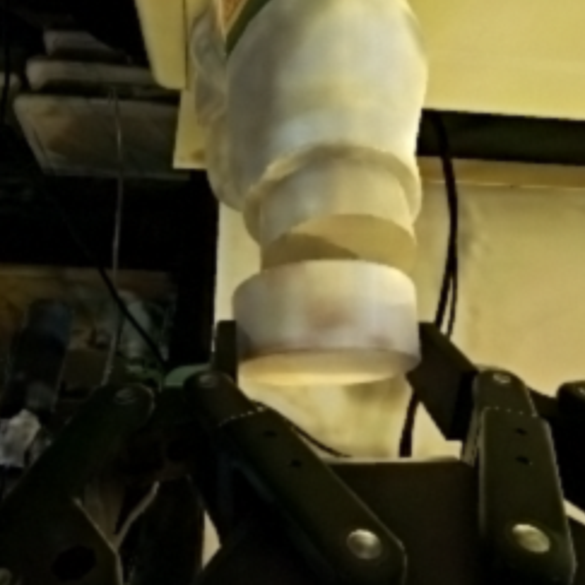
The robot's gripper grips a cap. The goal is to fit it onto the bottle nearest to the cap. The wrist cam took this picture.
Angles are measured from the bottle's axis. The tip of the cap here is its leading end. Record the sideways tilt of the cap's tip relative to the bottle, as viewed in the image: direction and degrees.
Right, 3°

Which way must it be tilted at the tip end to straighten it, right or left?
left

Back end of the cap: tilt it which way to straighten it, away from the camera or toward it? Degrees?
Toward the camera, 12°

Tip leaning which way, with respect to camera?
Toward the camera.

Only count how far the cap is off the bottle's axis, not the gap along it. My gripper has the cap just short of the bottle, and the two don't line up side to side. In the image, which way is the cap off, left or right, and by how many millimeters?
Left, 7 mm
